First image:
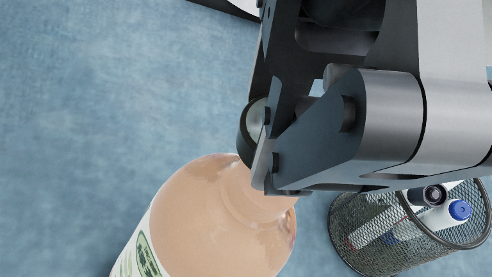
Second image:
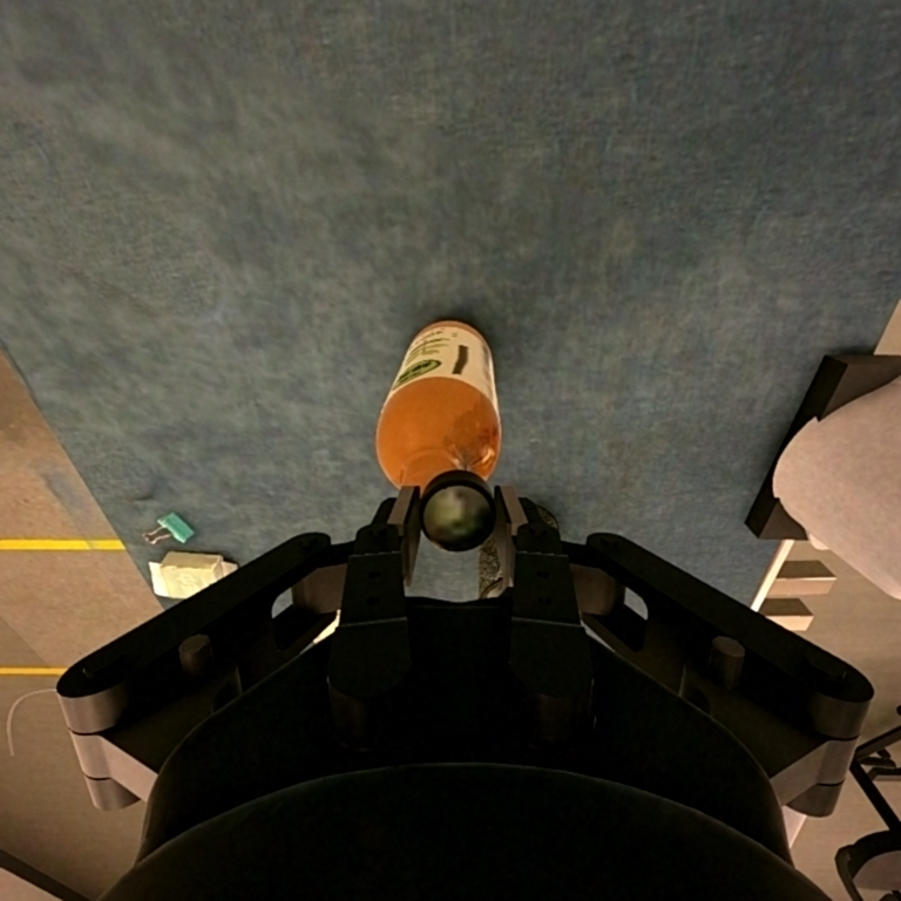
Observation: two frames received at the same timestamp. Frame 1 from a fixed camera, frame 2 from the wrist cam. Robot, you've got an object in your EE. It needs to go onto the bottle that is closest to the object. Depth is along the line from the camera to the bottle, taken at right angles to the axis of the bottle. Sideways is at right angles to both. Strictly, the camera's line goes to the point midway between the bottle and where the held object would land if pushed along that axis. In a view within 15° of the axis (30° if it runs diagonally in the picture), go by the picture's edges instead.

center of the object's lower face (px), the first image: (274, 146)
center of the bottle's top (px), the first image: (270, 178)
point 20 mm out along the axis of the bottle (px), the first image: (295, 153)
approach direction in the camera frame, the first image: [-0.39, 0.49, 0.78]
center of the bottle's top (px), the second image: (430, 495)
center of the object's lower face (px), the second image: (457, 503)
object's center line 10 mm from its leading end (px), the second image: (456, 513)
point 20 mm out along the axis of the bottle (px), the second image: (426, 527)
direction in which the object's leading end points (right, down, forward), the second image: [0.03, -0.24, 0.97]
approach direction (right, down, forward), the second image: [0.04, -0.51, 0.86]
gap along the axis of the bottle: 5 mm
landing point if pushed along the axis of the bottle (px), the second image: (457, 496)
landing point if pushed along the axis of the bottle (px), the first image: (269, 152)
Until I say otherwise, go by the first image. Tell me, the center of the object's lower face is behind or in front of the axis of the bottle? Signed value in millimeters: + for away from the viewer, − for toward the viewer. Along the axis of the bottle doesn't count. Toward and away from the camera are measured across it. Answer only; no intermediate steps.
9
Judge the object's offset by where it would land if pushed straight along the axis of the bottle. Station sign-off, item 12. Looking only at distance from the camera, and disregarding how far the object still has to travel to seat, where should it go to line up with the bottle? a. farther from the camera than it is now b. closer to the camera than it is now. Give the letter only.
b
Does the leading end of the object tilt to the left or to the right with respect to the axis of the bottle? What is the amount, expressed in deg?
right, 13 degrees
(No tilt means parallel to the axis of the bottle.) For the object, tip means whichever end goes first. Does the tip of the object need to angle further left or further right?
Further left
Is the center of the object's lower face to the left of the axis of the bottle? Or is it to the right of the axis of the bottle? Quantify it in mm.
left, 7 mm
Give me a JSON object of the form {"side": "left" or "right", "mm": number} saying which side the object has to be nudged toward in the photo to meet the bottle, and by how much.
{"side": "right", "mm": 7}
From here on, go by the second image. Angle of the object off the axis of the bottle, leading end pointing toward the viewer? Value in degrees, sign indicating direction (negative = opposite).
-16
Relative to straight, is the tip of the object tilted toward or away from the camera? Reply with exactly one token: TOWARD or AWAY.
AWAY
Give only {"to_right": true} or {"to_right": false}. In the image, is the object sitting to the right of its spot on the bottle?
{"to_right": true}
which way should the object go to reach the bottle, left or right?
left
